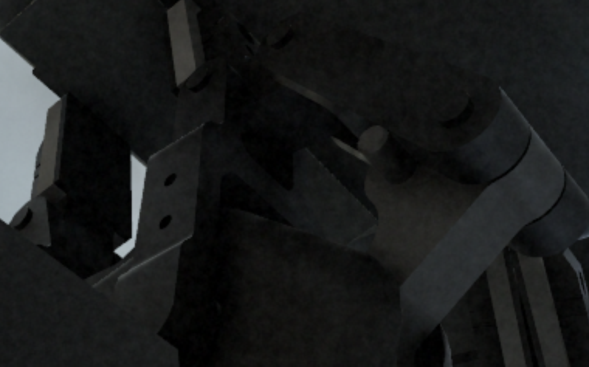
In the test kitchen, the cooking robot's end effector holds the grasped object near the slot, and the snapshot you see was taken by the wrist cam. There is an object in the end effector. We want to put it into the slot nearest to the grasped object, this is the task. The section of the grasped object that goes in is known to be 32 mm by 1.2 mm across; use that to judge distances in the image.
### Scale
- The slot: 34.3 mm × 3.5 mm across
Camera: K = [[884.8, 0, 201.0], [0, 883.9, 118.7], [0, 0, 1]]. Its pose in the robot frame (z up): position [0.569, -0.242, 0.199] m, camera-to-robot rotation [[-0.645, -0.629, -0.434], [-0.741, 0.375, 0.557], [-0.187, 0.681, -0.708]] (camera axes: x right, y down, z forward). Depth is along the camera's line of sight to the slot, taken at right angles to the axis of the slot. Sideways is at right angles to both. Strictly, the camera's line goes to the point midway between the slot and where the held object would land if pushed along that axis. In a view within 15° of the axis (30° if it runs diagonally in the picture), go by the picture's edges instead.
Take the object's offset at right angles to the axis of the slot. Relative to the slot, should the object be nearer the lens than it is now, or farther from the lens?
Nearer
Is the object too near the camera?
No
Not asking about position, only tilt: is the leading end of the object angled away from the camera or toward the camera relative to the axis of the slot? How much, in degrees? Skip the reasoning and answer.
away, 1°
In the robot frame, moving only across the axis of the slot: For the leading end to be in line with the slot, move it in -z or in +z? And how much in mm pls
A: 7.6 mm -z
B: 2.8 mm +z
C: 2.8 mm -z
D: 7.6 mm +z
C
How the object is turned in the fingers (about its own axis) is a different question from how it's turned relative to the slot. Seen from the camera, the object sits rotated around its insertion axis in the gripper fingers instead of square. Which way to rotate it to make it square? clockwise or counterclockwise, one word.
clockwise
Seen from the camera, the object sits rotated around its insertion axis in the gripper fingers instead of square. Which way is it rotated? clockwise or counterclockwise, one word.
counterclockwise
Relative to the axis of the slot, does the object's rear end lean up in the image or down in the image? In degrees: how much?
down, 1°
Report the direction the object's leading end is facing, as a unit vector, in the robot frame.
[-1.00, 0.00, -0.01]
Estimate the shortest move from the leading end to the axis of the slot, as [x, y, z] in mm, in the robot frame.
[0.0, -12.6, -2.8]
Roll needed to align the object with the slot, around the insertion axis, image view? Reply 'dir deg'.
cw 20
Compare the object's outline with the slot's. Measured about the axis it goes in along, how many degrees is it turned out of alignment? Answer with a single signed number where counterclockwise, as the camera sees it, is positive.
+20 degrees
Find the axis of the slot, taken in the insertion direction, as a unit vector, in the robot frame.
[-1.00, 0.00, 0.00]
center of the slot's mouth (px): (487, 351)
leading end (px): (331, 254)
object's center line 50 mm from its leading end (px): (215, 145)
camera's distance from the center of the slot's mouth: 29.0 cm
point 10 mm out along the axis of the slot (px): (470, 334)
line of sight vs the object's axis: 52°
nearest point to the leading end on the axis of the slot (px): (370, 232)
